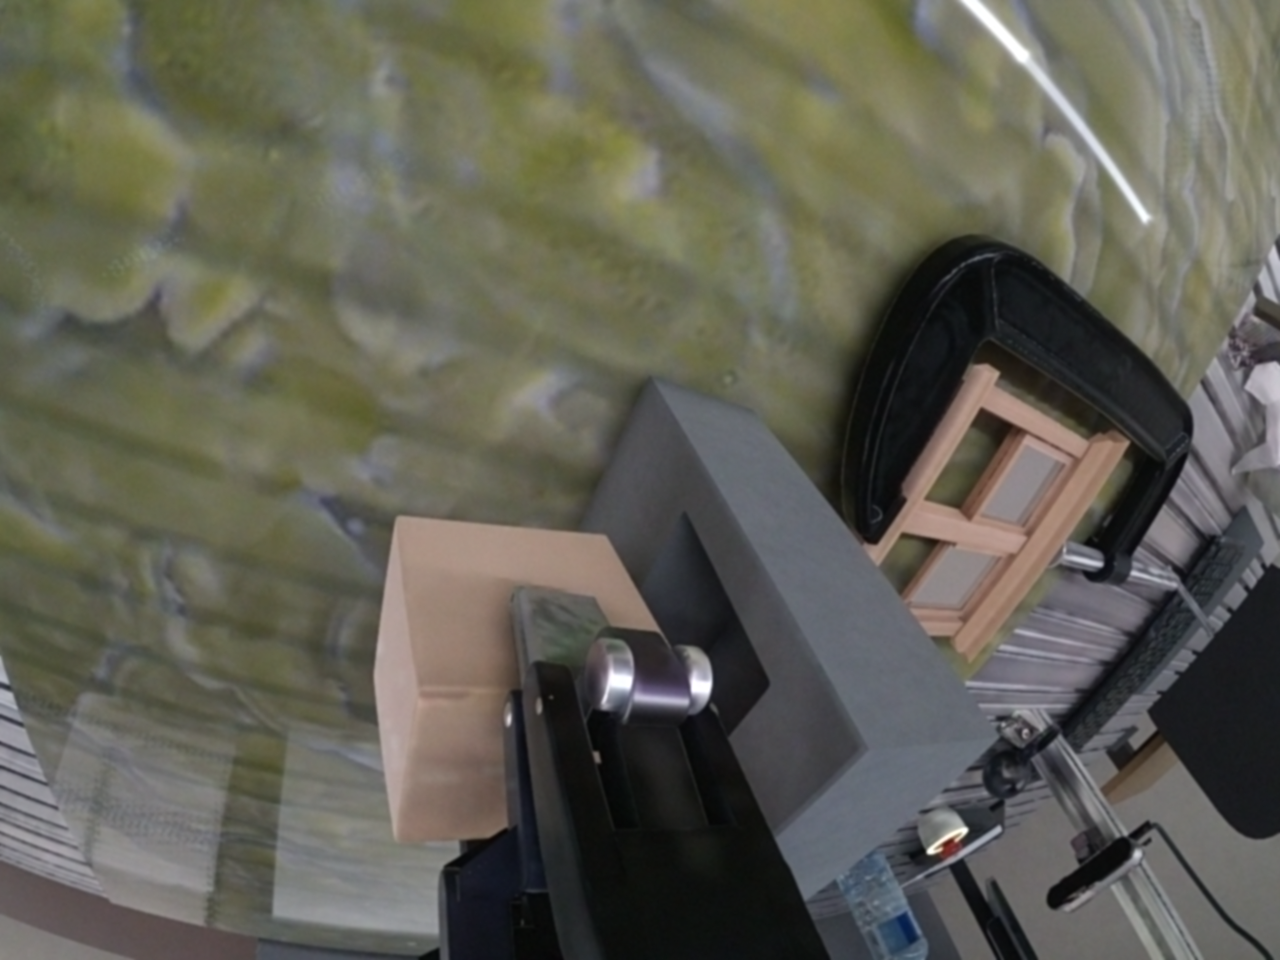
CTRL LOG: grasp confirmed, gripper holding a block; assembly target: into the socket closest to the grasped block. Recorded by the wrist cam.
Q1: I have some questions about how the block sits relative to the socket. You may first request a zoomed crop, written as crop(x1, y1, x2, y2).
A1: crop(380, 330, 1010, 960)
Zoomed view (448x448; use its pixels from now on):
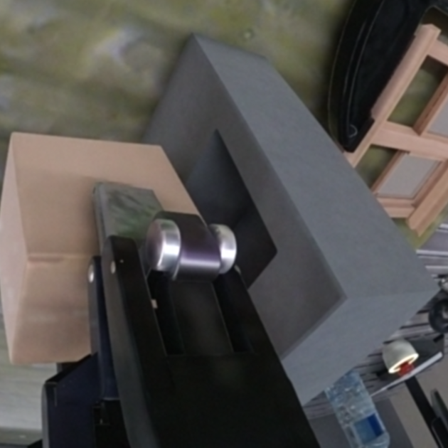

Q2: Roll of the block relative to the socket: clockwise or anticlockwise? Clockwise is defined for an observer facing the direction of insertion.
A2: Anticlockwise

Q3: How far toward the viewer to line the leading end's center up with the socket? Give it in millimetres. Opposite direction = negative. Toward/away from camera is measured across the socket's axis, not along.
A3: +20

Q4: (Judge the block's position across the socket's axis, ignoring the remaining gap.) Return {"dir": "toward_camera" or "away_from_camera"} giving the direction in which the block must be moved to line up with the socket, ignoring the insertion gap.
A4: {"dir": "toward_camera"}

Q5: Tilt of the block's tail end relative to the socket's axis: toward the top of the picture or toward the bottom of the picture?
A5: Down

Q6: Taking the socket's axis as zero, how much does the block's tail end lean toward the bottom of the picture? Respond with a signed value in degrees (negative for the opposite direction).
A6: +6.9

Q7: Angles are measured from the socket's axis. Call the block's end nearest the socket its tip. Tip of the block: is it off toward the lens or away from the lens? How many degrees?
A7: Away from the lens, 2.5°

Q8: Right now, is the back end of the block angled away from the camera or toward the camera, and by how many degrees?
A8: Toward the camera, 2.5 degrees
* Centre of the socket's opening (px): (203, 242)
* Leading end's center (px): (162, 249)
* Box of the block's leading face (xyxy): [122, 144, 223, 352]
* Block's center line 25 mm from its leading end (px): (102, 250)
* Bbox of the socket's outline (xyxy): [156, 127, 278, 356]
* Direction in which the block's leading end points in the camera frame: [0.87, 0.11, 0.48]
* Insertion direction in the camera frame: [0.89, 0.22, 0.41]
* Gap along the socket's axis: 7 mm
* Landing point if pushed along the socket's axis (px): (178, 251)
